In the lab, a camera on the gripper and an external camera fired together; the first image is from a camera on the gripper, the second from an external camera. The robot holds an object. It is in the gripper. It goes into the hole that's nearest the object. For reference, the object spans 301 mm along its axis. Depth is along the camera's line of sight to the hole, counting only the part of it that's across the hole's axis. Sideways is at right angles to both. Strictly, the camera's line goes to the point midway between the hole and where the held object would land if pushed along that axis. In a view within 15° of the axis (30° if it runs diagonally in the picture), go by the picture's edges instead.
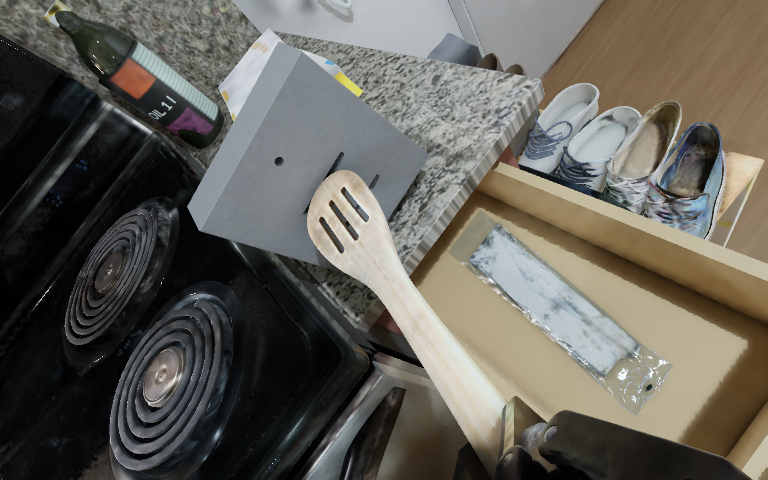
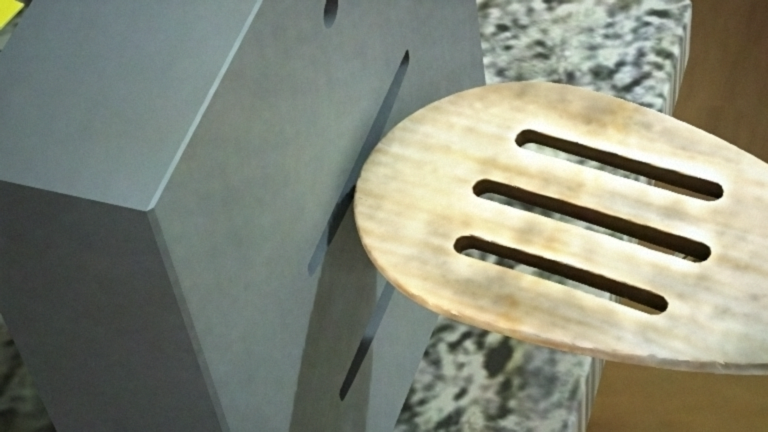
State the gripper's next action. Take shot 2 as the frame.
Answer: Tilt the object's tail end 4° up in the image and 7° away from the camera, pivoting on its leading end. Move the object 0.0009 m down in the image and 0.0050 m away from the camera. Then push it straight in.
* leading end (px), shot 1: (320, 186)
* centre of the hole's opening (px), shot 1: (324, 184)
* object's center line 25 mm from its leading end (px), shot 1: (332, 203)
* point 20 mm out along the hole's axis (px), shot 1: (337, 195)
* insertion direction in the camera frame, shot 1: [-0.56, -0.50, 0.66]
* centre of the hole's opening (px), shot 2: (361, 163)
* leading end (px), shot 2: (369, 160)
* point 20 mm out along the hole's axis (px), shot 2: (458, 183)
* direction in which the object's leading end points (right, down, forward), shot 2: [-0.88, -0.26, 0.41]
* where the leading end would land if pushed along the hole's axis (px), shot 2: (354, 157)
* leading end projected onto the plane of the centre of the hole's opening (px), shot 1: (318, 185)
